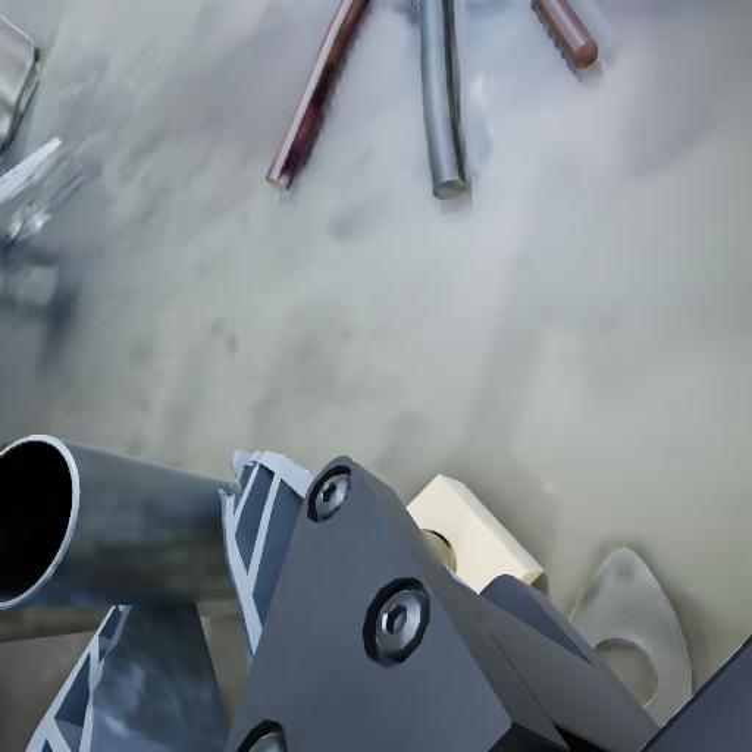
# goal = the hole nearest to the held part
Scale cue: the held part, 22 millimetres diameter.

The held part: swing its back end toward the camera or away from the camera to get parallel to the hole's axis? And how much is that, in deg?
Away, 1 degree
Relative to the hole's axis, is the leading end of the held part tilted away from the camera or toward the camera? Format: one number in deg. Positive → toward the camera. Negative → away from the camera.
-1
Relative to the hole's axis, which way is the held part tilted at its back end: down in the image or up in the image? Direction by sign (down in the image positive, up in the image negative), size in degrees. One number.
-2
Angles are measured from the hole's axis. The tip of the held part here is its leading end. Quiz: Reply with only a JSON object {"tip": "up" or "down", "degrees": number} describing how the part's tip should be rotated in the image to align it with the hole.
{"tip": "up", "degrees": 2}
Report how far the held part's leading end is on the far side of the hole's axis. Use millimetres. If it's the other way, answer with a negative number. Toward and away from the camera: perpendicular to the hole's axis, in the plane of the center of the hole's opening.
-0.3
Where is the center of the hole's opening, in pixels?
[424, 563]
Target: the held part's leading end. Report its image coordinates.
[422, 562]
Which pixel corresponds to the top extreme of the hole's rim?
[423, 528]
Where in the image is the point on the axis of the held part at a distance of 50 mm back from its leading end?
[364, 556]
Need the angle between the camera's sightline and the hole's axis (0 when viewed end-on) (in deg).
21 degrees
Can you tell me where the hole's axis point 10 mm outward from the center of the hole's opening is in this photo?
[414, 563]
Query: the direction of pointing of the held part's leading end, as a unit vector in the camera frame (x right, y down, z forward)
[0.40, 0.32, 0.86]
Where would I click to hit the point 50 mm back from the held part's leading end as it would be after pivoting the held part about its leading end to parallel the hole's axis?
[361, 563]
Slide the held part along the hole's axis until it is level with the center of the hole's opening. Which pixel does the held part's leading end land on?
[425, 562]
